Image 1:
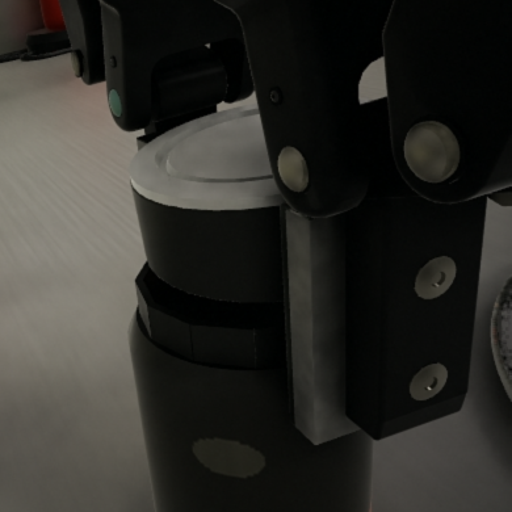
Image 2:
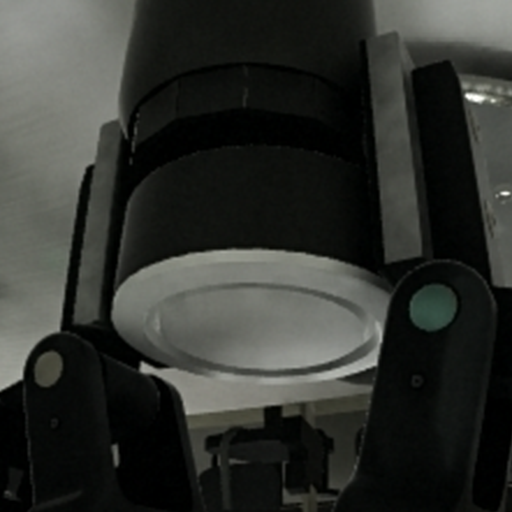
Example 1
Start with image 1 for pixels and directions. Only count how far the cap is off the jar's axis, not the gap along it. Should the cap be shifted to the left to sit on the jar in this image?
Yes
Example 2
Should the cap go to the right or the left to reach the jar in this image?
The left
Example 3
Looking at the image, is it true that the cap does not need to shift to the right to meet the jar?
Yes
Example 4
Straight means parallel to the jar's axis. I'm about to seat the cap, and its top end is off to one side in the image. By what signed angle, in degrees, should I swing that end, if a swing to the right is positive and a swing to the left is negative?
3.4°
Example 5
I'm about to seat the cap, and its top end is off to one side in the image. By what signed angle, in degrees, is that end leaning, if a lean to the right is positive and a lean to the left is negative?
-3.4°
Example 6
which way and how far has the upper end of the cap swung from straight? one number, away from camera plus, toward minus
-2.2°
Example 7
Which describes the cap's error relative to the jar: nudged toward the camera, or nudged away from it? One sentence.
It's nudged away from the camera.
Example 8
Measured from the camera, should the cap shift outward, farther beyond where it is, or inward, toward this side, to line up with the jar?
Inward
